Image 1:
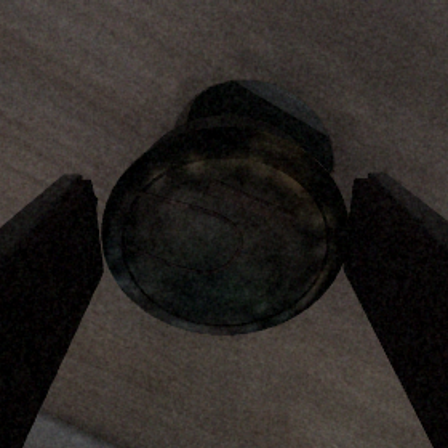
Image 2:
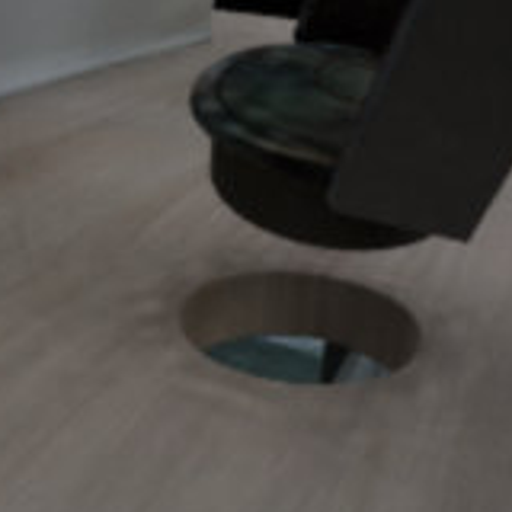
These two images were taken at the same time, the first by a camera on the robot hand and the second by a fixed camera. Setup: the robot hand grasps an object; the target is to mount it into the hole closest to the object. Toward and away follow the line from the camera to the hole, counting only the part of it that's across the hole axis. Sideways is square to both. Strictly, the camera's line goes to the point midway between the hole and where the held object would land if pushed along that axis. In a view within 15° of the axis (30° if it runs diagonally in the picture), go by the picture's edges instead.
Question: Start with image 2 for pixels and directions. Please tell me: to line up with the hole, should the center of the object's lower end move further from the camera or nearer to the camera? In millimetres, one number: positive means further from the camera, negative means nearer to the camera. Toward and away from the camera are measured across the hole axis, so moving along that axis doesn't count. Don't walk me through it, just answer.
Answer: -0.1
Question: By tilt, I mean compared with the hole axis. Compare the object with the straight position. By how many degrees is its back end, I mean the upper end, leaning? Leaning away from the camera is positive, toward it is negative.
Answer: -15°
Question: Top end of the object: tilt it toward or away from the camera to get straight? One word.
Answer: away
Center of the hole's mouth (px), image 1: (248, 168)
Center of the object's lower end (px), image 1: (226, 209)
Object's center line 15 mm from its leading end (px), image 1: (227, 249)
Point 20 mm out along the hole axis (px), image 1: (231, 204)
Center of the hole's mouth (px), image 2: (301, 318)
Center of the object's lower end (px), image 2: (334, 176)
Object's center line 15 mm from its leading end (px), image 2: (349, 98)
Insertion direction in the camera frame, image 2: [-0.16, 0.87, 0.47]
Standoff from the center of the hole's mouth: 27.5 mm
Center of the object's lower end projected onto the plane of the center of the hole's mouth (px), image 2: (316, 320)
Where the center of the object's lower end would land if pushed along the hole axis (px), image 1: (250, 158)
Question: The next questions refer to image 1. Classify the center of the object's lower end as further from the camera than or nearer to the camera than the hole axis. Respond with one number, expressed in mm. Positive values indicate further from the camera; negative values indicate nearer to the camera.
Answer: -2.8
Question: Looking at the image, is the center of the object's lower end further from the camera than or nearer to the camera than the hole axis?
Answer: Nearer
